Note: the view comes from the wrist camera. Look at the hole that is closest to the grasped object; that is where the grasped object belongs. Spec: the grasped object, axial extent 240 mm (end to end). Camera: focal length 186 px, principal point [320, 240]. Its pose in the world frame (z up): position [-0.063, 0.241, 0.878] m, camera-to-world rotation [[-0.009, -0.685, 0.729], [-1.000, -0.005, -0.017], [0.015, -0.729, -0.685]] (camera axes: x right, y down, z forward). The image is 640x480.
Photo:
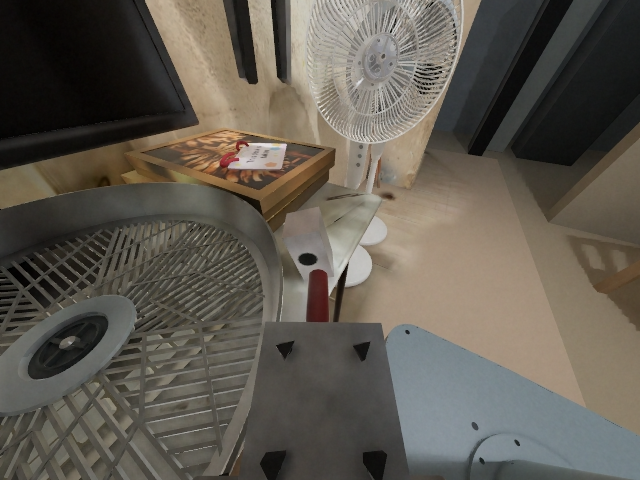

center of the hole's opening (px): [307, 259]
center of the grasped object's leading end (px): [318, 273]
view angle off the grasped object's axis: 48.8°
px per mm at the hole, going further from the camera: 0.6
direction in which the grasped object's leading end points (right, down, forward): [0.00, -0.62, 0.78]
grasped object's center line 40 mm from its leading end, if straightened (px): [318, 308]
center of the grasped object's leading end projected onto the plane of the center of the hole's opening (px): [318, 259]
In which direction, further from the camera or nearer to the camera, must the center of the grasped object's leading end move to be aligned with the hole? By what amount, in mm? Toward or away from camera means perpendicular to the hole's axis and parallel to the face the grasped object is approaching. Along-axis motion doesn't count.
nearer, 0.1 mm
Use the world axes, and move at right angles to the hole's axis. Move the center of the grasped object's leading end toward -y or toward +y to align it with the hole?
+y
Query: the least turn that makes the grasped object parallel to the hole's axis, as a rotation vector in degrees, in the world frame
[0, -5, 0]
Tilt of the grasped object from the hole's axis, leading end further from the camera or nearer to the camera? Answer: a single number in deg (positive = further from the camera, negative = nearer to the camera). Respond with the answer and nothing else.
4.5
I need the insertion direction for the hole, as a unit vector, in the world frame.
[1.00, 0.00, 0.00]
